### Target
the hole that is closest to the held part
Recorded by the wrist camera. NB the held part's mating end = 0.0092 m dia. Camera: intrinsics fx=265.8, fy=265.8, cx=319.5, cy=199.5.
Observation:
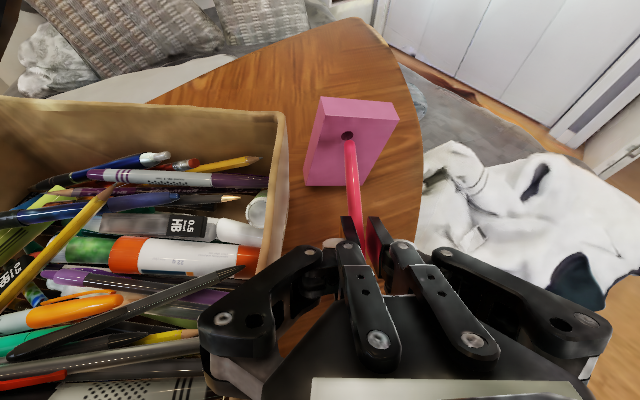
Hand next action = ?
Tilt the held part's back end 9° to the right, pivoting on its leading end. Then guide it straight in.
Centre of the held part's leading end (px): (349, 142)
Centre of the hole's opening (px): (347, 135)
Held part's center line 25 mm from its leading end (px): (351, 166)
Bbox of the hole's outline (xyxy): [340, 131, 353, 140]
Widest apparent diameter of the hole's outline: 13 px
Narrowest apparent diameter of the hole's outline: 9 px
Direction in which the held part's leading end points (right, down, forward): [0.00, -0.85, 0.52]
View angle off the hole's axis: 46°
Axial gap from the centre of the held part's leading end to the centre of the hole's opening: 7 mm
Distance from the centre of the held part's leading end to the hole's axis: 0 mm
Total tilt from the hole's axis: 9°
